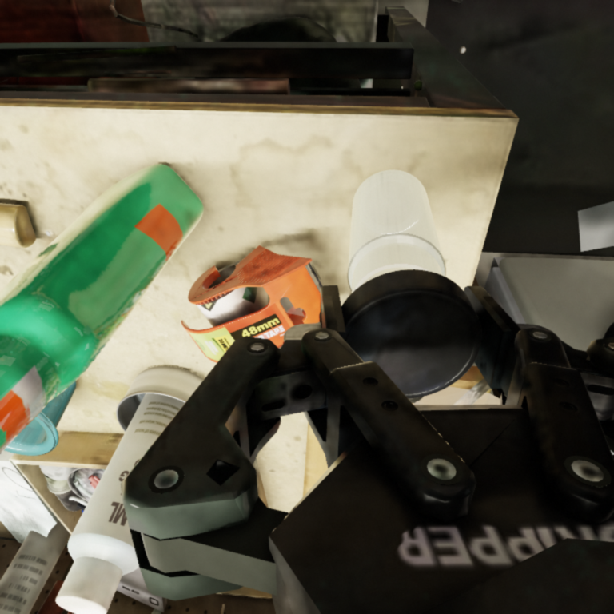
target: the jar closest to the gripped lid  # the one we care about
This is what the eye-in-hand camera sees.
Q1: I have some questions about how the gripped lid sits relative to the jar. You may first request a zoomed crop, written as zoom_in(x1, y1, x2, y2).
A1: zoom_in(310, 180, 570, 440)
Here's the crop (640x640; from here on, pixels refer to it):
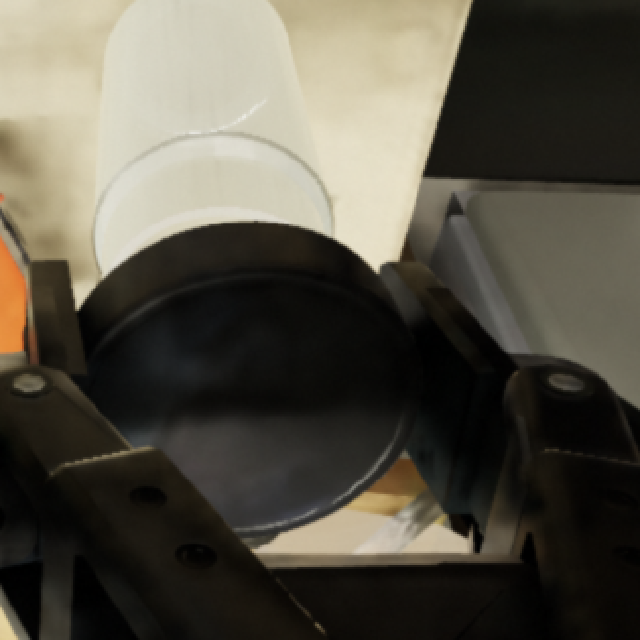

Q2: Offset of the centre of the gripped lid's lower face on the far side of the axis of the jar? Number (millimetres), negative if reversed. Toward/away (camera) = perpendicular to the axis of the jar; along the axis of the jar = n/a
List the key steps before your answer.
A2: Leading end at x=228, y=366, jar at x=216, y=304
Gap along the axis ≈ 28.0 mm
Pushed straight on, it lands at x=218, y=260
Its miss has a component of 44.3 px nearer to the camera
Scale that way ≈ 4.64 px/mm
Offset = 44.3 / 4.64 = 9.5 mm
Answer: -9.5

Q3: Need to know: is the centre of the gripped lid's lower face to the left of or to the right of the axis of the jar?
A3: right

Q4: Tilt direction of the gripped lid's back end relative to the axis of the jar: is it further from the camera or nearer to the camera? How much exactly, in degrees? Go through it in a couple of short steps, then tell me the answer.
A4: If it were straight, the gripped lid would be seen about 40° from end-on
It's seen about 39° from end-on
Its back end leans 40 - 39 = 1° nearer to the camera, so its leading end points further from the camera
Answer: nearer, 1 degree

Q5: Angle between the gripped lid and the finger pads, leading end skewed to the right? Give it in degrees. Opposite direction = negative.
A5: +1

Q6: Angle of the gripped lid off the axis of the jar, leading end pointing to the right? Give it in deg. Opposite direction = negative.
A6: -6

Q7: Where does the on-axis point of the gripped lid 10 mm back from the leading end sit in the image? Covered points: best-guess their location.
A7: x=240, y=408

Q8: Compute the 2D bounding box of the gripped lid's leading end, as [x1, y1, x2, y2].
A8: [61, 219, 401, 488]

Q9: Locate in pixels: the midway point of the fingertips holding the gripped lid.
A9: x=213, y=308

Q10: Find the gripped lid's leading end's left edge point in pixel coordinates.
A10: x=61, y=390

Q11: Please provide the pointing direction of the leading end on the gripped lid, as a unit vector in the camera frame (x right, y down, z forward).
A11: [0.01, -0.57, 0.82]

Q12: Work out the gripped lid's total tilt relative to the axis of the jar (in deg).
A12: 7 degrees
